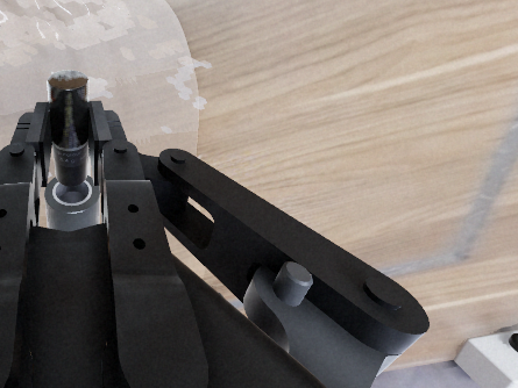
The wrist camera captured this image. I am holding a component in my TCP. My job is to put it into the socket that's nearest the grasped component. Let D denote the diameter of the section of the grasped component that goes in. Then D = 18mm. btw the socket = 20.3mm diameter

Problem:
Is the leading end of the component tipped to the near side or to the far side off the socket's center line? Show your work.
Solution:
If it were straight, the component would be seen about 49° from end-on
It's seen about 41° from end-on
Its rear end leans 49 - 41 = 8° to the near side, so its leading end points to the far side
So: far side

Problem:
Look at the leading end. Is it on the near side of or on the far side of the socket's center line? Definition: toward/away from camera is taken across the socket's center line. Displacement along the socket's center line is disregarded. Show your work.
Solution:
Leading end at (71, 174), socket at (72, 190)
Gap along the axis ≈ 15.9 mm
Pushed straight in, it lands at (72, 195)
Its miss has a component of 5.3 px to the near side
Scale that way ≈ 1.23 px/mm
Offset = 5.3 / 1.23 = 4.3 mm
So: near side

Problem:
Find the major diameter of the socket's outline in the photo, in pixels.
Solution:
34 px

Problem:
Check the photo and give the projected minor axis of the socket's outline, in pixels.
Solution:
24 px

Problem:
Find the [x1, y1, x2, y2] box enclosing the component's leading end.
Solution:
[55, 162, 87, 187]

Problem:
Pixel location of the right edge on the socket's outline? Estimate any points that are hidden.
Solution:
(89, 189)

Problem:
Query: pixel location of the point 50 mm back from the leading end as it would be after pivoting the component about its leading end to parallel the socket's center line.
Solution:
(68, 93)

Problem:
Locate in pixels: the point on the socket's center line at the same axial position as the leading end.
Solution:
(71, 169)
